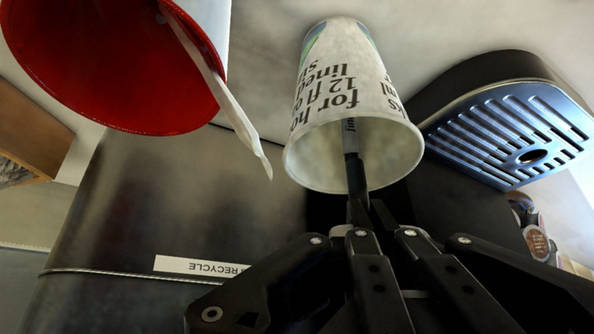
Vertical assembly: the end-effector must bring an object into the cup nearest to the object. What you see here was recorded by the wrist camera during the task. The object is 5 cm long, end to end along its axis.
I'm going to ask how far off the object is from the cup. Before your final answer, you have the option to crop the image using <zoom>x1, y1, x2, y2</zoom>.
<zoom>170, 20, 450, 300</zoom>
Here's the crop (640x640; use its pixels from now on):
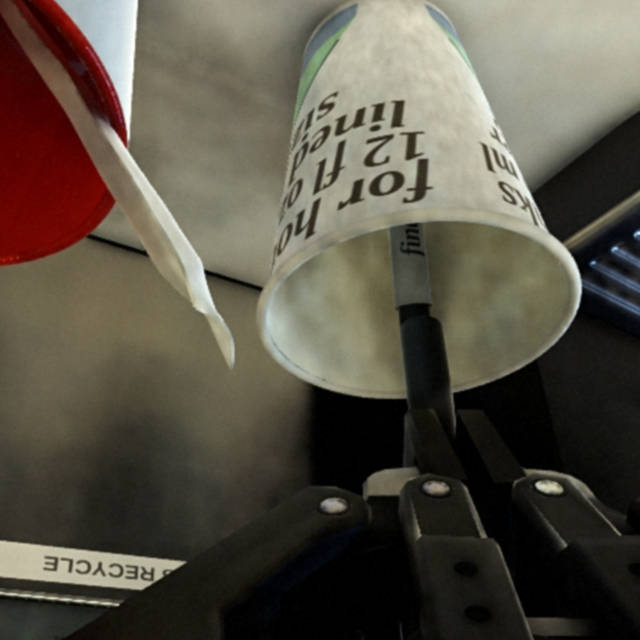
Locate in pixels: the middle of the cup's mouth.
(414, 325)
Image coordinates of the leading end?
(420, 329)
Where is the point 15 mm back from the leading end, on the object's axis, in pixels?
(426, 371)
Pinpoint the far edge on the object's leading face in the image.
(422, 343)
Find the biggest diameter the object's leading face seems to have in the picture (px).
43 px
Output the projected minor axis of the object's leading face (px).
28 px
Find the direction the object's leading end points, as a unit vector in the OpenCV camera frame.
[0.02, -0.75, 0.66]
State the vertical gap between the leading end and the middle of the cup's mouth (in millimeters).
1.5 mm
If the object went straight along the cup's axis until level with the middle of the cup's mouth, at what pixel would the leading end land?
(420, 325)
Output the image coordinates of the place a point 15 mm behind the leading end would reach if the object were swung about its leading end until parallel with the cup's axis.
(427, 376)
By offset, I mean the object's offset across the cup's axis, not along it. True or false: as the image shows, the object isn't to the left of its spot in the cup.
True
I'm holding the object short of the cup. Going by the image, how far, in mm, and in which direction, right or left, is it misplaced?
1.5 mm, right
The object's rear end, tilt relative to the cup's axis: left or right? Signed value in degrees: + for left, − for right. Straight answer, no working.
0
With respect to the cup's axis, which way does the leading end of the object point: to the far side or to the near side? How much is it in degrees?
far side, 8°
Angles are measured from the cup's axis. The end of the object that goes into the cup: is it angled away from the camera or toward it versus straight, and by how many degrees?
Away from the camera, 8°
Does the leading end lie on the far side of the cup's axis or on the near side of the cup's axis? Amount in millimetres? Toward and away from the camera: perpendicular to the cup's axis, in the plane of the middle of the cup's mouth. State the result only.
far side, 0.6 mm
